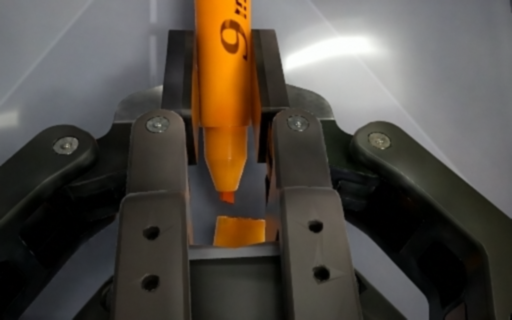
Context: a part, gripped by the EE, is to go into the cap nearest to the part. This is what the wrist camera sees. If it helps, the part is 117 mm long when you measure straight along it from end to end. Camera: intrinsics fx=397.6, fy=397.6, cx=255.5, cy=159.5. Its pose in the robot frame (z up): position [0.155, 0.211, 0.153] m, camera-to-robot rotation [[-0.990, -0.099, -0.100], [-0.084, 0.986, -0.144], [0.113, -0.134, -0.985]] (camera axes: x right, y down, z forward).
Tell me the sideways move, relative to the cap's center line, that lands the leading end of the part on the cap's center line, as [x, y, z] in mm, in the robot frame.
[-4.8, 0.0, 0.7]

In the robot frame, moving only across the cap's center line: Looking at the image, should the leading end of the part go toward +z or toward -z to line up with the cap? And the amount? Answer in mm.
Can't tell exactly from this view: probably between 12.0 mm -z and 5.0 mm +z. A closer look or another angle would help.

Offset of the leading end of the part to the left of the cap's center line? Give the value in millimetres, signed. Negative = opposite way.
+4.8

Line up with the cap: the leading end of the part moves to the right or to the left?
right

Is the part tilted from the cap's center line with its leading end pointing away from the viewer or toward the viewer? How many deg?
away, 13 deg

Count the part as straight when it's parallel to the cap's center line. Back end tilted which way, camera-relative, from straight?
Toward the camera.

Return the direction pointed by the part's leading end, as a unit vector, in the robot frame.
[-0.12, 0.96, -0.24]

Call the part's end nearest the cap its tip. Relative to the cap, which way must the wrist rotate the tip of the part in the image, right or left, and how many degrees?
Left, 6 degrees

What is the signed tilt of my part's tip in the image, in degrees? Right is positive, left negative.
6°

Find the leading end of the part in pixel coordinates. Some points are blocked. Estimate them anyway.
x=228, y=204

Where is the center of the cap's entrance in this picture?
x=241, y=218

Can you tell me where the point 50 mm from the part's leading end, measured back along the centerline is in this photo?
x=225, y=51

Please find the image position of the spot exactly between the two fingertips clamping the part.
x=223, y=57

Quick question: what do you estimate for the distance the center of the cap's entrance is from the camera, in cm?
13.4 cm

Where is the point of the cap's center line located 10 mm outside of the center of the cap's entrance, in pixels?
x=244, y=188

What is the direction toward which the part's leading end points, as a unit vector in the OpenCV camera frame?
[0.01, 0.99, 0.11]

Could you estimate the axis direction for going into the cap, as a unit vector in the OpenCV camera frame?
[-0.09, 0.99, -0.12]

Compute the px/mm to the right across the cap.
3.0

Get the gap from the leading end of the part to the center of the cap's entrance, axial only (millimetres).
4.2 mm

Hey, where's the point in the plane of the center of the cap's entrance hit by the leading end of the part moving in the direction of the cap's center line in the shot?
x=227, y=217

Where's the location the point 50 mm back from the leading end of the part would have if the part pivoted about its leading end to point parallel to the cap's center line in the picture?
x=241, y=61

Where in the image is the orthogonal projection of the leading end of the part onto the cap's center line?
x=242, y=205

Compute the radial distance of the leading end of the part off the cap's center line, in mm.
4.8 mm

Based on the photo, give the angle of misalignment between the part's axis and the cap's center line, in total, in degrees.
14 deg
